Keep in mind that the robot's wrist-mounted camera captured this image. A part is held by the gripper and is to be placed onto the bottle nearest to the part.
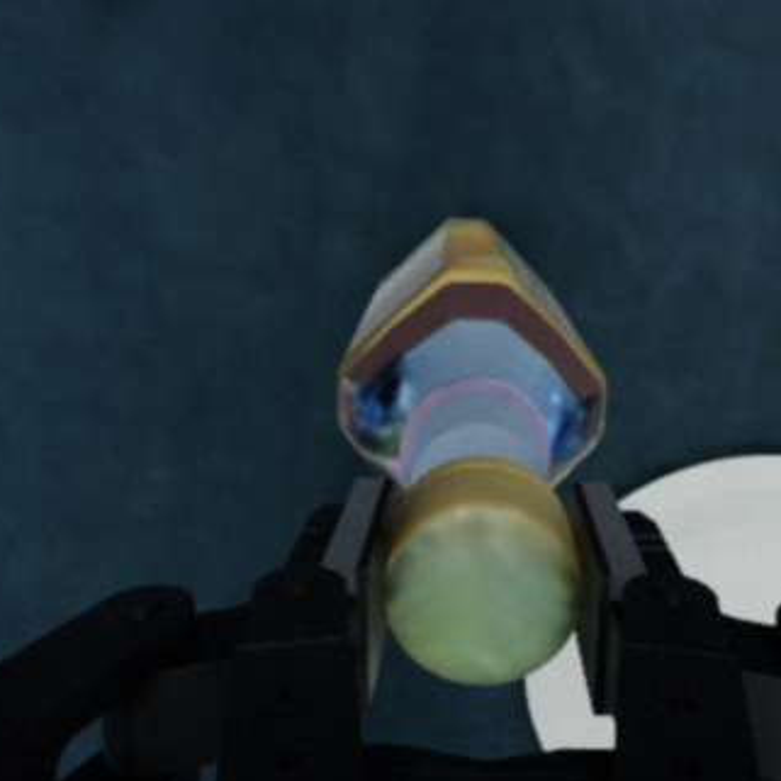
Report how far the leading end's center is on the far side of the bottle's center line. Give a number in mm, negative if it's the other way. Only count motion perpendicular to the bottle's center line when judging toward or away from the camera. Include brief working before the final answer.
Leading end at (480, 539), bottle at (477, 487)
Gap along the axis ≈ 19.2 mm
Pushed straight on, it lands at (478, 496)
Its miss has a component of 9.9 px away from the camera
Scale that way ≈ 4.65 px/mm
Offset = 9.9 / 4.65 = 2.1 mm
Answer: +2.1

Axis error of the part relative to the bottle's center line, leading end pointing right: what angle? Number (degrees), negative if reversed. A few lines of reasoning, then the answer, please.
Leading end at (480, 539)
20 mm back along its center line: (481, 594)
If it were straight, that would be at (483, 596)
The difference has a component of 1.2 px left
At about 6.36 px/mm, that's 1.2 / 6.36 = 0.2 mm
Its back end leans asin(0.2 / 20) = 1° that way, so its leading end points right
Answer: +1

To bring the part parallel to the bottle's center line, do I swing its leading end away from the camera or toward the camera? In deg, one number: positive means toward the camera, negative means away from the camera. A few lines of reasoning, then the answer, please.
Leading end at (480, 539)
20 mm back along its center line: (481, 594)
If it were straight, that would be at (483, 596)
The difference has a component of 2.0 px toward the camera
At about 5.81 px/mm, that's 2.0 / 5.81 = 0.3 mm
Its back end leans asin(0.3 / 20) = 1° that way, so its leading end points away from the camera
Answer: +1
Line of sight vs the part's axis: 25 degrees
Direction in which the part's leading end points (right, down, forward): [0.00, -0.19, 0.98]
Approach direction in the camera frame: [-0.01, -0.21, 0.98]
